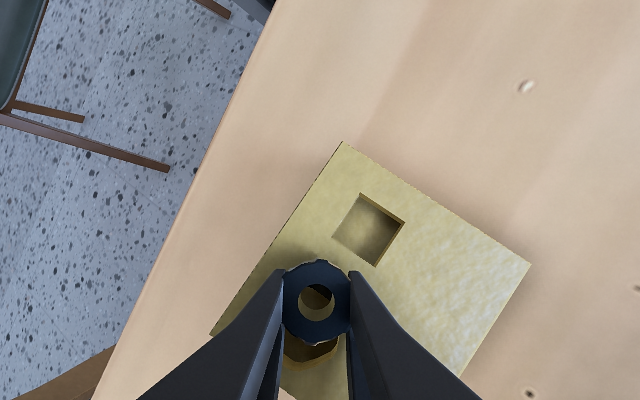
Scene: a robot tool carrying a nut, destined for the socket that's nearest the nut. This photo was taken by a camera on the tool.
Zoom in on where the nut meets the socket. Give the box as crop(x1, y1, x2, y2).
crop(140, 100, 440, 400)
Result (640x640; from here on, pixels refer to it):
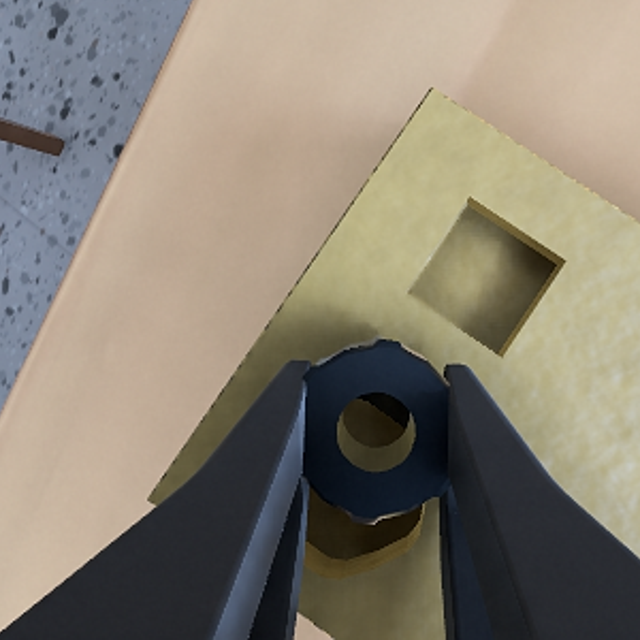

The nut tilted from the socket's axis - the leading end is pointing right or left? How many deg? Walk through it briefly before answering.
Leading end at [376, 412]
10 mm back along its center line: [376, 424]
If it were straight, that would be at [371, 421]
The difference has a component of 5.1 px right
At about 7.91 px/mm, that's 5.1 / 7.91 = 0.6 mm
Its rear end leans asin(0.6 / 10) = 3° that way, so its leading end points left
=> 3° left

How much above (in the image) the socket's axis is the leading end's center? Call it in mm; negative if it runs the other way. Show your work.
Leading end at [376, 412], socket at [343, 487]
Gap along the axis ≈ 2.0 mm
Pushed straight in, it lands at [377, 411]
Its miss has a component of 76.6 px up in the image
Scale that way ≈ 7.36 px/mm
Offset = 76.6 / 7.36 = 10.4 mm
=> 10.4

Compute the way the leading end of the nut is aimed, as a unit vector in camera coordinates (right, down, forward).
[-0.01, 0.08, 1.00]

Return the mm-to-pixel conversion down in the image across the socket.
7.4

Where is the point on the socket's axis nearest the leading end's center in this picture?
[341, 490]

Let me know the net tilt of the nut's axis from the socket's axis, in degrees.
4
